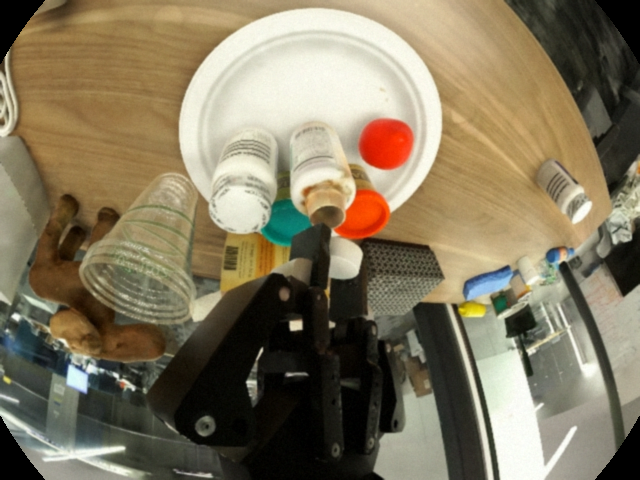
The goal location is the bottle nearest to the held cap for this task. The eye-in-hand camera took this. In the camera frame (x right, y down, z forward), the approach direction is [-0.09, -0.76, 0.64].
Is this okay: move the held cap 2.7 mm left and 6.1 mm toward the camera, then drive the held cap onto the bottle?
Not yet. Tilt the held cap's rear end 20.3 deg right and 5.6 deg toward the camera, pivoting on its leading end. Then make that move, and push it straight on.
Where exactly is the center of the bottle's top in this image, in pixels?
(327, 218)
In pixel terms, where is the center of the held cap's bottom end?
(338, 250)
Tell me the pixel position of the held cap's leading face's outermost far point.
(340, 262)
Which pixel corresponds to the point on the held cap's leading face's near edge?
(335, 236)
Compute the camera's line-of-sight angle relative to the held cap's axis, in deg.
60.3 deg
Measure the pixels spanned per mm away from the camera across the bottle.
1.2
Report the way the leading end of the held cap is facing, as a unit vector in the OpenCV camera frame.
[0.24, -0.82, 0.51]
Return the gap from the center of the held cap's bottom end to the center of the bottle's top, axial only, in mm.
19.6 mm
